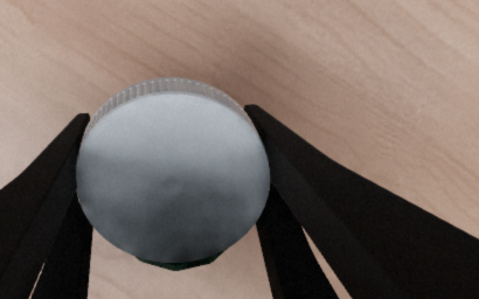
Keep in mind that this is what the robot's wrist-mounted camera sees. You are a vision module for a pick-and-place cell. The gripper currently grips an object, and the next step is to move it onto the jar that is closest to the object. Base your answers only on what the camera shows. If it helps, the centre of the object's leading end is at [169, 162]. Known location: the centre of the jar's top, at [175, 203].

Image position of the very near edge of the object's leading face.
[150, 79]
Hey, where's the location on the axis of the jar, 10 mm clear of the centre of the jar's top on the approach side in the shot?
[179, 221]
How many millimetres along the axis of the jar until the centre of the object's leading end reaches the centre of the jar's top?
7 mm
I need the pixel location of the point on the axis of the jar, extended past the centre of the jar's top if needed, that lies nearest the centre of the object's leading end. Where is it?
[178, 216]
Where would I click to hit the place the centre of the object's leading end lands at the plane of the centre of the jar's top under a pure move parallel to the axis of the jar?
[167, 153]
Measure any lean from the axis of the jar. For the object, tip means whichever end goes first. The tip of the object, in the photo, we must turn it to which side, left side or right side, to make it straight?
left
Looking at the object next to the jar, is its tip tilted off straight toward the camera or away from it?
Its tip is tilted off toward the camera.
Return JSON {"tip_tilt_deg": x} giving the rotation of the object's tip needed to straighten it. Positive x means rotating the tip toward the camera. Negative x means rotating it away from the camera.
{"tip_tilt_deg": -12.6}
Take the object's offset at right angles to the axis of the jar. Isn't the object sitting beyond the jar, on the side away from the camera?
No
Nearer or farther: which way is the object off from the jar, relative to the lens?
Nearer
